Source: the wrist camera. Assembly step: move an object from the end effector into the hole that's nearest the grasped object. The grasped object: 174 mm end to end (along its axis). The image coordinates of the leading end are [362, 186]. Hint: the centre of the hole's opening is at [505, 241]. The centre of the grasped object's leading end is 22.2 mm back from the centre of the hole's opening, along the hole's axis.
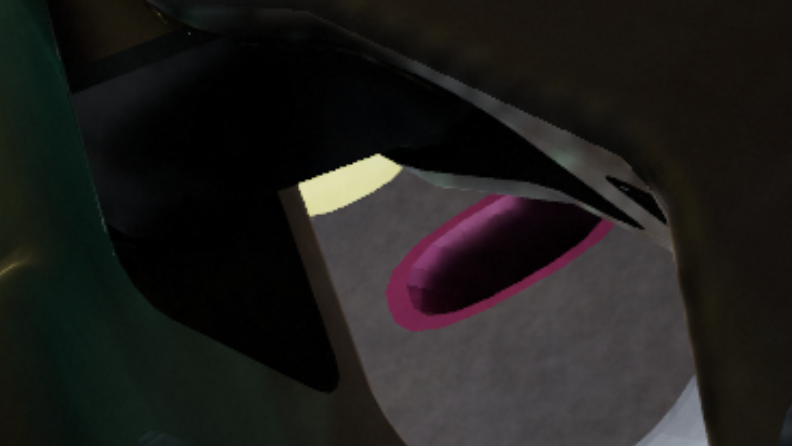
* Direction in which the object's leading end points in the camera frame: [0.55, 0.46, 0.70]
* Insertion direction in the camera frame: [0.61, 0.28, 0.74]
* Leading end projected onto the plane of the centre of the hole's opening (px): [483, 222]
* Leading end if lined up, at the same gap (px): [386, 207]

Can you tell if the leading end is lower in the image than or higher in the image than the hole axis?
Higher

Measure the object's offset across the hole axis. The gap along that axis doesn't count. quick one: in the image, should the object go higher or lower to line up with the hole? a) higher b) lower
b

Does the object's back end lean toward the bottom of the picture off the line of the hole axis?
No

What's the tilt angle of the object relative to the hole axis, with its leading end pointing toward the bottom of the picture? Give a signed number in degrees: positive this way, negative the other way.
11

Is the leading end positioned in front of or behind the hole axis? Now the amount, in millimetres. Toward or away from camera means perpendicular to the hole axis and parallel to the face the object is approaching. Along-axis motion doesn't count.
3.3 mm behind

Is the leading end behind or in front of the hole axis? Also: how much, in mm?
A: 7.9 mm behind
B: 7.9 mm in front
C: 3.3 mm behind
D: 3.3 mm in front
C
